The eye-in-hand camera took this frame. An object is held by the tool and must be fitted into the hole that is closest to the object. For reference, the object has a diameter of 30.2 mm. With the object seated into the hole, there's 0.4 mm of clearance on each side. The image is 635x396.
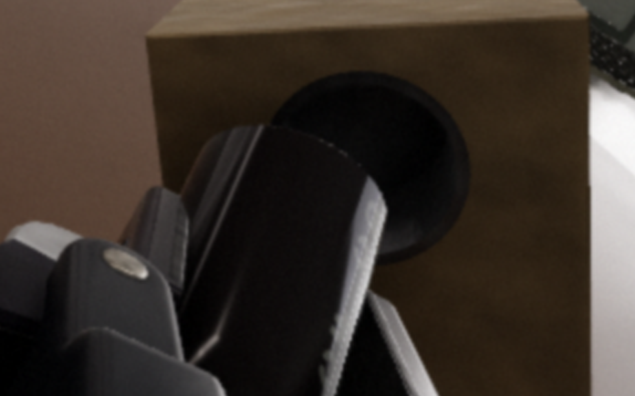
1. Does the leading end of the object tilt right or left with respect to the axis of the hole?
right
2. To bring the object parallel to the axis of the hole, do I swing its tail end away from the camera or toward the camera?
toward
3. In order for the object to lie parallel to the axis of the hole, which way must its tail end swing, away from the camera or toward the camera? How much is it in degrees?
toward, 28°
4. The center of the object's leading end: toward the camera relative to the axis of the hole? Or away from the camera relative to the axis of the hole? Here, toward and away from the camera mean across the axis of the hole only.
toward
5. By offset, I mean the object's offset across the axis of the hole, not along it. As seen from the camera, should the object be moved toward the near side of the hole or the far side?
far
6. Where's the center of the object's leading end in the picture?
(291, 189)
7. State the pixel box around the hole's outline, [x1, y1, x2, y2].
[272, 83, 457, 254]
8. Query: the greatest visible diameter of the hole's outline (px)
186 px
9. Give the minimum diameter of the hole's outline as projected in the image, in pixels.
169 px
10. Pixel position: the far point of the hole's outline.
(346, 252)
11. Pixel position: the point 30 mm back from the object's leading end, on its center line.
(224, 366)
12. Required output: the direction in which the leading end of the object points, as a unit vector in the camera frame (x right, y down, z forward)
[0.34, -0.63, 0.70]
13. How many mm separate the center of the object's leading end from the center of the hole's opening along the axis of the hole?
15.0 mm
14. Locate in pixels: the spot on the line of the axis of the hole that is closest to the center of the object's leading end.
(358, 210)
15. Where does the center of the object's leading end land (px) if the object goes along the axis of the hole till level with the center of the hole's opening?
(301, 152)
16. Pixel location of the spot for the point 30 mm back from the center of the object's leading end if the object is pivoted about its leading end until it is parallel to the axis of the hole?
(262, 292)
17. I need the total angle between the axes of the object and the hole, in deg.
29°
